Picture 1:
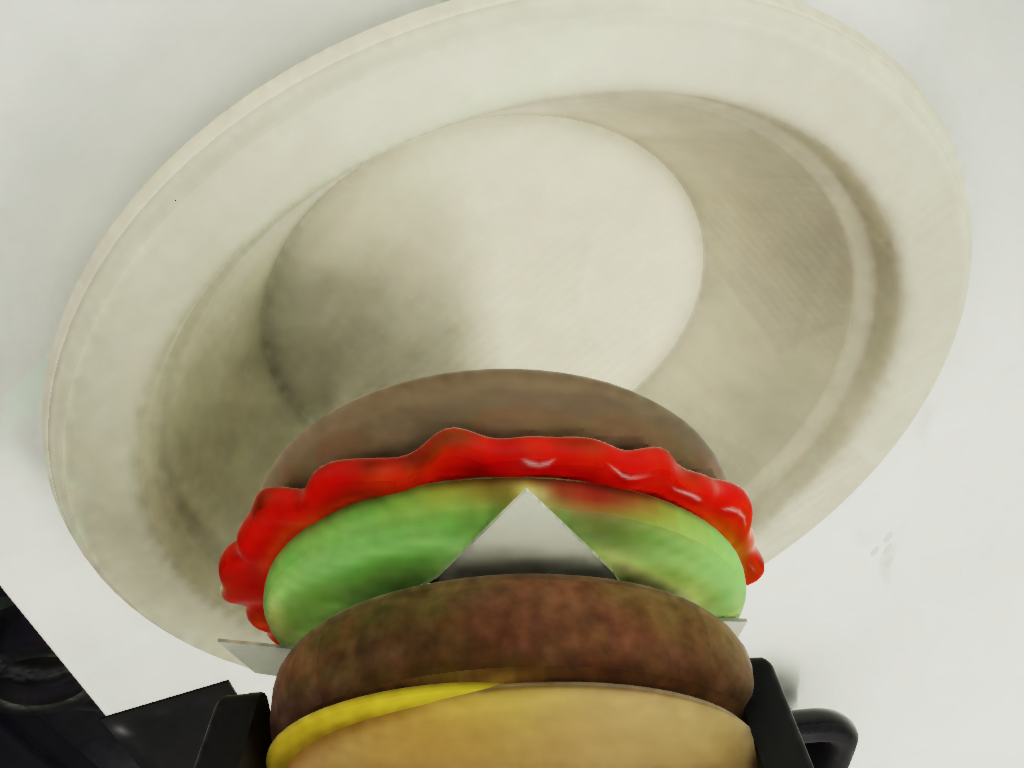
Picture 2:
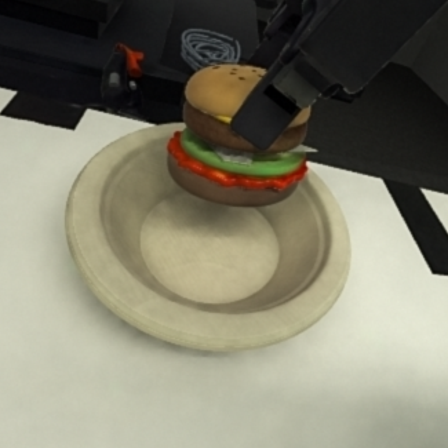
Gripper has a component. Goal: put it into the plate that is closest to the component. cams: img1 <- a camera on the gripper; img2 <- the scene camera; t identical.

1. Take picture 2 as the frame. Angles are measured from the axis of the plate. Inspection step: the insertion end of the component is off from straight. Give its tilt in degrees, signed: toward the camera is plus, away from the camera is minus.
12°

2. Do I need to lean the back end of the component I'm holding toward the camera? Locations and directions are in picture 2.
Yes.

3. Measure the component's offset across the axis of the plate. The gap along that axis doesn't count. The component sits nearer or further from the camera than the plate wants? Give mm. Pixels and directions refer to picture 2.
Further, 13.6 mm.

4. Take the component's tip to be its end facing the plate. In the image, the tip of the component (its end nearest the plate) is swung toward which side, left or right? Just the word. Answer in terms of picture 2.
right

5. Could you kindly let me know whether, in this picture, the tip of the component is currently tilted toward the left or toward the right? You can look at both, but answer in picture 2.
The tip is tilted toward the right.
